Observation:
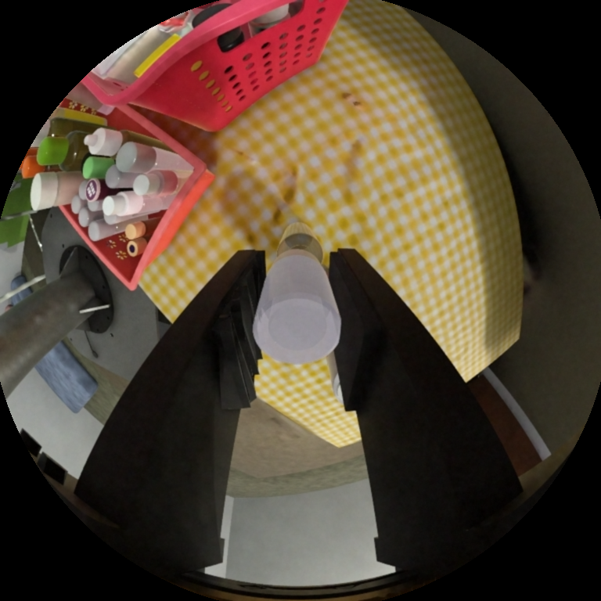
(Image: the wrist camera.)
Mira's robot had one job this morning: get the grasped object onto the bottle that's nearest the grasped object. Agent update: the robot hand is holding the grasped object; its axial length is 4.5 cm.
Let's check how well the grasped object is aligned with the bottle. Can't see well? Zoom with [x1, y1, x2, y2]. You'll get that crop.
[210, 200, 370, 360]
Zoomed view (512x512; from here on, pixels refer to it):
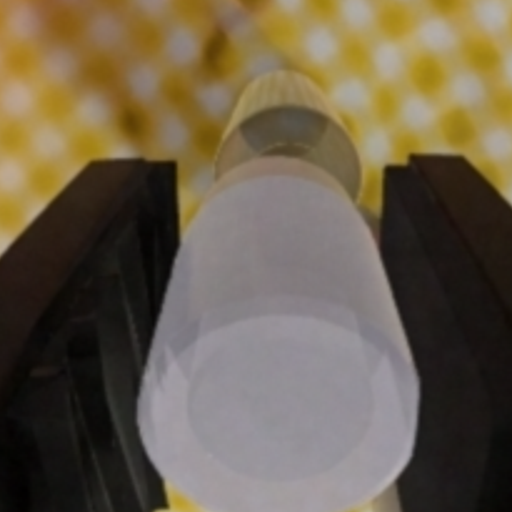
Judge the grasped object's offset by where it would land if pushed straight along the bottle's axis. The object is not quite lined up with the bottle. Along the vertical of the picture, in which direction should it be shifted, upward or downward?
Downward
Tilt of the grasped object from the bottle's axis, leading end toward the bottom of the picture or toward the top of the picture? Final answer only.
up
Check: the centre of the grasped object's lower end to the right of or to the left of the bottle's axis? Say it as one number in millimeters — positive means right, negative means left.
-2.5
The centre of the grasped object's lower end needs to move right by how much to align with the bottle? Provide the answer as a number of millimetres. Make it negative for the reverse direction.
2.5
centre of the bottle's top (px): [289, 190]
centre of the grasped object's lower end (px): [276, 236]
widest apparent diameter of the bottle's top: 95 px
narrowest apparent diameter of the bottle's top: 91 px
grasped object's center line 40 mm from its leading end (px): [280, 399]
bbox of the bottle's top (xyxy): [242, 144, 336, 234]
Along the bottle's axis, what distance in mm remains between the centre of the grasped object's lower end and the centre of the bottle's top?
Unclear when looking along the axis: probably 24 to 38 mm. A side view would settle it.
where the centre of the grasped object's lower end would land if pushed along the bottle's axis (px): [276, 177]
